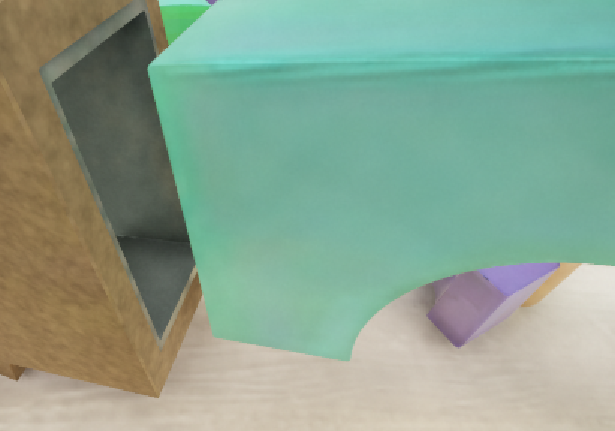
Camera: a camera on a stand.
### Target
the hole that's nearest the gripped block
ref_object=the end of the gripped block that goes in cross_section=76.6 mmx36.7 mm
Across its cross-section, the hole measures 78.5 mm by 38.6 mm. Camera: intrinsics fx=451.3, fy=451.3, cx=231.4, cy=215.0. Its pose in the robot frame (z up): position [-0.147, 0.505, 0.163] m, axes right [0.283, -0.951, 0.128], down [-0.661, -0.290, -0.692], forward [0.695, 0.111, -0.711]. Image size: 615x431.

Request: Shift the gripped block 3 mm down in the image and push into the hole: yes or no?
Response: Yes. It's already straight, so go ahead.

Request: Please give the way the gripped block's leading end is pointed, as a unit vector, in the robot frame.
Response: [0.00, 0.96, -0.26]

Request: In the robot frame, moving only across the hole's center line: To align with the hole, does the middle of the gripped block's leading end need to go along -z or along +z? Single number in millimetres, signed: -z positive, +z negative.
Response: 2

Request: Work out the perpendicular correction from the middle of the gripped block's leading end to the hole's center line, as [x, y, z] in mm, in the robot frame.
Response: [-1.6, -0.7, -2.3]
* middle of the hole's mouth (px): (153, 191)
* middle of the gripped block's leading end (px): (212, 184)
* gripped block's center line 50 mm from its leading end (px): (431, 202)
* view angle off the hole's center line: 62.3°
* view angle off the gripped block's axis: 70.1°
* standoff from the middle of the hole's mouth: 16 mm
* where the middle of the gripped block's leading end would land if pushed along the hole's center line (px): (153, 180)
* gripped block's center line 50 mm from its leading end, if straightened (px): (431, 200)
